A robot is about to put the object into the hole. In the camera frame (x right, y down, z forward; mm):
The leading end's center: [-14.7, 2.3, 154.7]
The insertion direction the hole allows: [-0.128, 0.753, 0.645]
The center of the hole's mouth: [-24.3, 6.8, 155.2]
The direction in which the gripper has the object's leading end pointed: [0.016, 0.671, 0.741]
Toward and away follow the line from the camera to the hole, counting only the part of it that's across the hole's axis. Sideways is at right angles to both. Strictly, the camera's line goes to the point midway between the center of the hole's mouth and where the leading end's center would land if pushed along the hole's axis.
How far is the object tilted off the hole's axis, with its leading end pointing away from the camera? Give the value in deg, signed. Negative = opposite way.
+7
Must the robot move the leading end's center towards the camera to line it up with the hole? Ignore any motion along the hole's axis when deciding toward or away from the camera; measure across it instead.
yes
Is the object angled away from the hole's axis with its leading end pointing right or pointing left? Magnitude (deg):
9° right
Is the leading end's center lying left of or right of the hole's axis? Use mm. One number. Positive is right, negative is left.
+9.2
